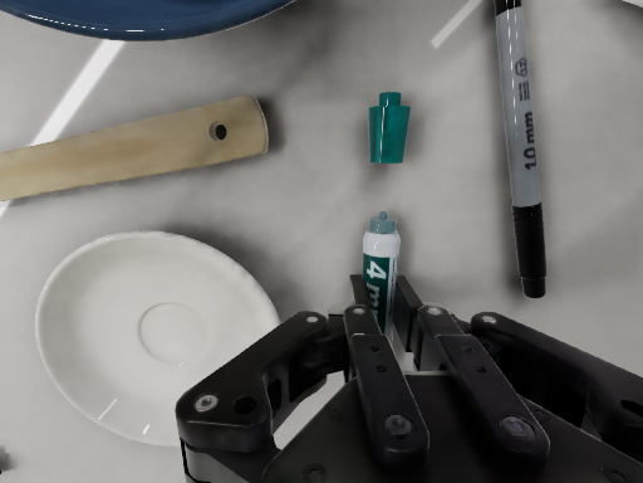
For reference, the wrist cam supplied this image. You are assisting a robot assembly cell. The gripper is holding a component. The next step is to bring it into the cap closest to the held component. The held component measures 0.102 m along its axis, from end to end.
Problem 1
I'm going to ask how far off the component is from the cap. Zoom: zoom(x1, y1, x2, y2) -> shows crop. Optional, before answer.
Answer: zoom(270, 130, 460, 320)
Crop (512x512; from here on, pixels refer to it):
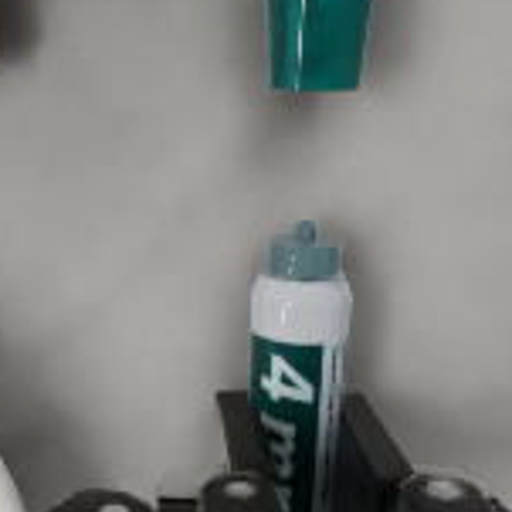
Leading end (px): (305,219)
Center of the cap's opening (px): (313,88)
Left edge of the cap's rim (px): (272,87)
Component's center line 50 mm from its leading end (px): (289,480)
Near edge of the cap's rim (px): (313,90)
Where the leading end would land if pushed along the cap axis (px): (313,87)

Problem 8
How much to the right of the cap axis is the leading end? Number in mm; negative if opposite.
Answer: 0.0

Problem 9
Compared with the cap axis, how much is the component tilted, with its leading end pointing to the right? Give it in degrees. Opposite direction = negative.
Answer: 0
